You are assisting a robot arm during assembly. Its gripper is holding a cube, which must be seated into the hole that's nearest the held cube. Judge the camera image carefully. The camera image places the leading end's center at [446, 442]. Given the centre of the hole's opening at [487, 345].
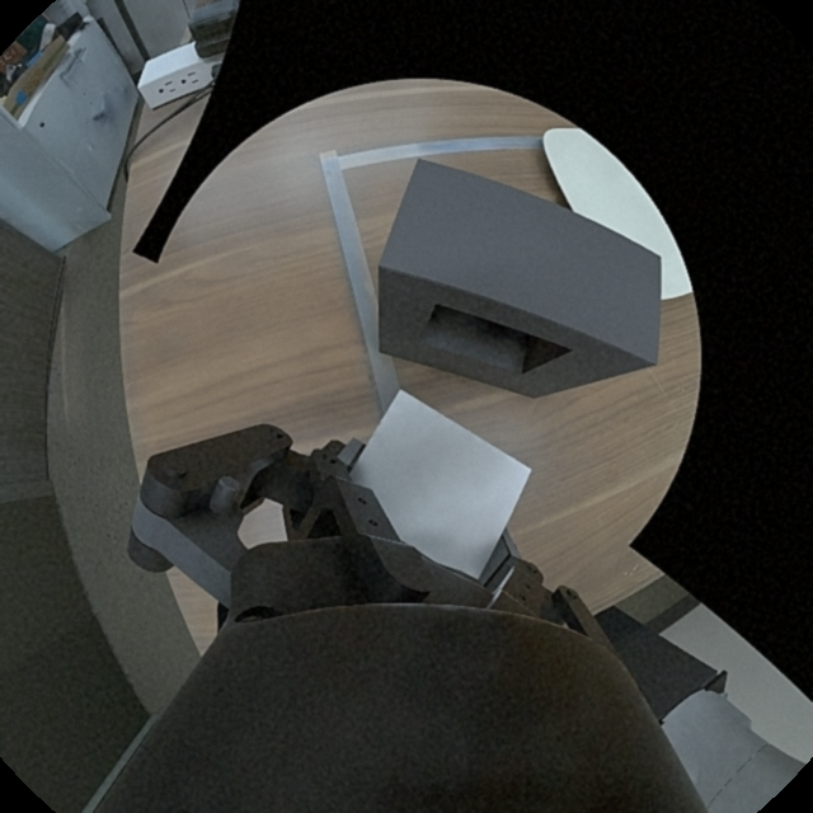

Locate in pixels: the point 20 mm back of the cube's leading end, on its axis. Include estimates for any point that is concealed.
[427, 478]
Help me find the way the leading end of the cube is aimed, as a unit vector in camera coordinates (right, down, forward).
[0.48, -0.82, 0.30]
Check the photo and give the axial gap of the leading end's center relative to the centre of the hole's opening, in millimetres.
54.1
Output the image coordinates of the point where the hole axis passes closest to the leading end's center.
[461, 446]
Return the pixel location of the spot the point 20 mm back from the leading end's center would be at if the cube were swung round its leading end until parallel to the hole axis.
[435, 481]
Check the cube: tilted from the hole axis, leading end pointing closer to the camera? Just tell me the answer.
No
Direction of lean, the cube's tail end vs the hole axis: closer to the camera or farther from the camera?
Closer
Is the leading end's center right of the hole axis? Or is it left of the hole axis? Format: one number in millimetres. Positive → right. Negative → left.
-7.9
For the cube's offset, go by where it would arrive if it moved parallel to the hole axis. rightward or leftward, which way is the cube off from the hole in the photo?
leftward
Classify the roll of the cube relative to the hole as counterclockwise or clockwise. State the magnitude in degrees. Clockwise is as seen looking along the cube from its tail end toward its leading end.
3 deg clockwise
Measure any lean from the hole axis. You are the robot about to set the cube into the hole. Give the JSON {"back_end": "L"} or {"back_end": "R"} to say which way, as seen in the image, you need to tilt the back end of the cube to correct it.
{"back_end": "R"}
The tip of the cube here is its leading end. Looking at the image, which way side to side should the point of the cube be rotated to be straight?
Left
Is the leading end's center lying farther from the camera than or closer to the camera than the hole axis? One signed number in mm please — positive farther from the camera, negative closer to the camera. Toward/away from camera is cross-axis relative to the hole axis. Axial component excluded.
-2.4
